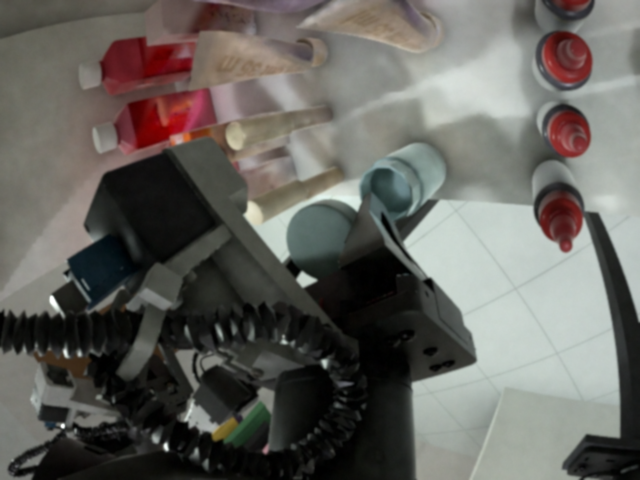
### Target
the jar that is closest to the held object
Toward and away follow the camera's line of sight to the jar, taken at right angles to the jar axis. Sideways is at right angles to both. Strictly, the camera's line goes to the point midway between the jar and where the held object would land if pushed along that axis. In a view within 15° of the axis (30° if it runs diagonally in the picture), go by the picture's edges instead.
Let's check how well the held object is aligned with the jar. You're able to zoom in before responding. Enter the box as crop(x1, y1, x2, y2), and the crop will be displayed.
crop(250, 130, 450, 330)
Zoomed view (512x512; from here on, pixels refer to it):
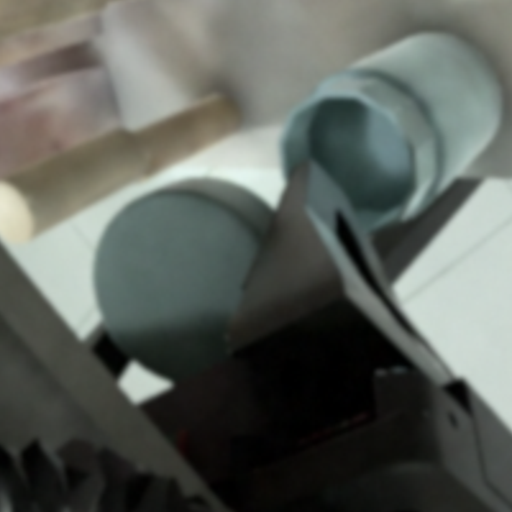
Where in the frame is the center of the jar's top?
(345, 165)
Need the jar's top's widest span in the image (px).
155 px
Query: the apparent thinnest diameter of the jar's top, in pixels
129 px
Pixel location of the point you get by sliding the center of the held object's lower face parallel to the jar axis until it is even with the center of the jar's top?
(289, 213)
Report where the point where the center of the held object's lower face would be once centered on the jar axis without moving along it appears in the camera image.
(270, 219)
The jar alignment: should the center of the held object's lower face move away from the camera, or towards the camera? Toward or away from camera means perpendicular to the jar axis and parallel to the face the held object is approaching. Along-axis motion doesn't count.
towards
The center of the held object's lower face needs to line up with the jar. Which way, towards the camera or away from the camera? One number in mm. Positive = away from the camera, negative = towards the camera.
-21.5
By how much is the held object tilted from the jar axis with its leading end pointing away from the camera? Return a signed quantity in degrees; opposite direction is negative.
16.4
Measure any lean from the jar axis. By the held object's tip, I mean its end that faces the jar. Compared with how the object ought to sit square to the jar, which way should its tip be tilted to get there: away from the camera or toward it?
Toward it
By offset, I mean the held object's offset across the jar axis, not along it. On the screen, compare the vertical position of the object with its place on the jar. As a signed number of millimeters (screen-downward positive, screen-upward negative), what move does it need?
-1.5 mm
